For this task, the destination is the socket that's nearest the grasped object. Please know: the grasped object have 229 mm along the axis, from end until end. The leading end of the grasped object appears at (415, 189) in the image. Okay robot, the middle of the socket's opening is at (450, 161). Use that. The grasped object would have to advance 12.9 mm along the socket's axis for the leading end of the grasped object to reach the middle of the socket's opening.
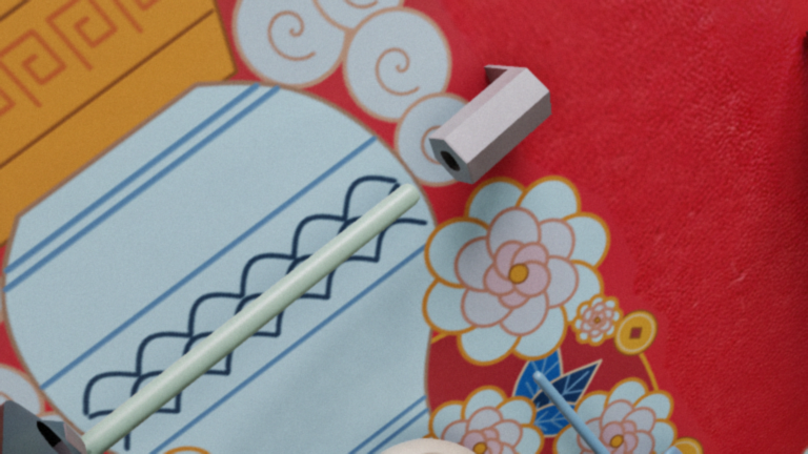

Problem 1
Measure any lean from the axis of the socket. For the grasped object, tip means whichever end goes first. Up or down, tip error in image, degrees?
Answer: Down 3°
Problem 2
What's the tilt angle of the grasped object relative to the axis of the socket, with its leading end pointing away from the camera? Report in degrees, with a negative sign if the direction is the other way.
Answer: +6
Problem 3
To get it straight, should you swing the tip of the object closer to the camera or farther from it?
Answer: closer
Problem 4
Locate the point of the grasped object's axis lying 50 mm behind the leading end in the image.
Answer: (266, 307)
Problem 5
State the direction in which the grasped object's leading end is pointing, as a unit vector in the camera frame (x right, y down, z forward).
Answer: [0.74, -0.60, 0.32]
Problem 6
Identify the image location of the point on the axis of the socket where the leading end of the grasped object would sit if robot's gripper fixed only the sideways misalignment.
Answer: (416, 190)
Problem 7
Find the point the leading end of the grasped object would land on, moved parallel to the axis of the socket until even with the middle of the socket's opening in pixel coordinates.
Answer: (449, 160)
